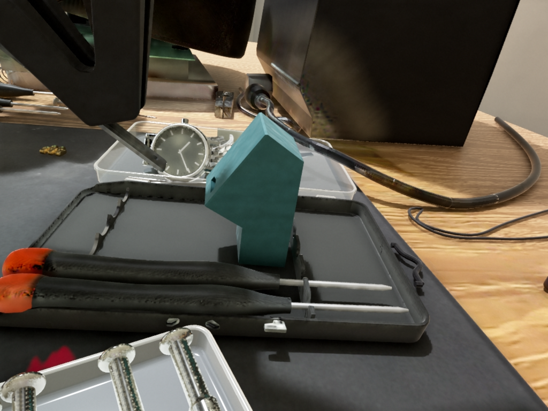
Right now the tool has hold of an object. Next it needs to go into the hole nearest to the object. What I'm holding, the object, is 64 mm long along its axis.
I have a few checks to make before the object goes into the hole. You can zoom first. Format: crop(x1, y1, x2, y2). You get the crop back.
crop(100, 80, 260, 240)
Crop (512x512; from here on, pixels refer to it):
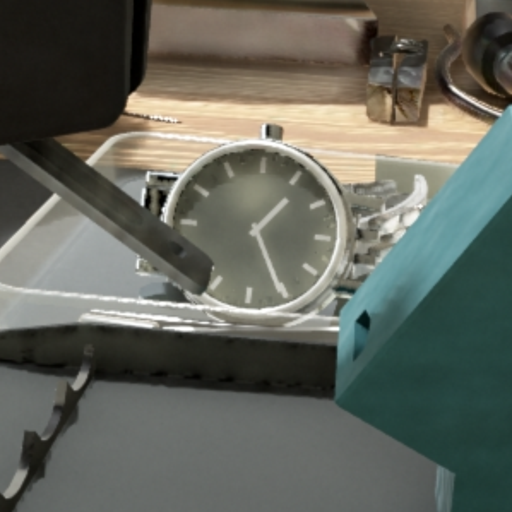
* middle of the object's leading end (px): (208, 279)
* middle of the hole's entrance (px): (362, 331)
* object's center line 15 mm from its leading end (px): (76, 180)
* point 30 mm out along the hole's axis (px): (87, 160)
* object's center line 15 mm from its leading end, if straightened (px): (66, 193)
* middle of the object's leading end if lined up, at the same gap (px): (234, 252)
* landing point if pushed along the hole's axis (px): (333, 355)

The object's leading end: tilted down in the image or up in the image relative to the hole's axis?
down

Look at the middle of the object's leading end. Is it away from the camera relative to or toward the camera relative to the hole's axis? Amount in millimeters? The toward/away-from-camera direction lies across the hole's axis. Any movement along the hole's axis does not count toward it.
away, 4.2 mm

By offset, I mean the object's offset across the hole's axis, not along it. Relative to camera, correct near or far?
Near

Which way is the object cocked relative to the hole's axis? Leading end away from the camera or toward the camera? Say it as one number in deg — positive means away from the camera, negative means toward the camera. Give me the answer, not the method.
2
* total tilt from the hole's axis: 6°
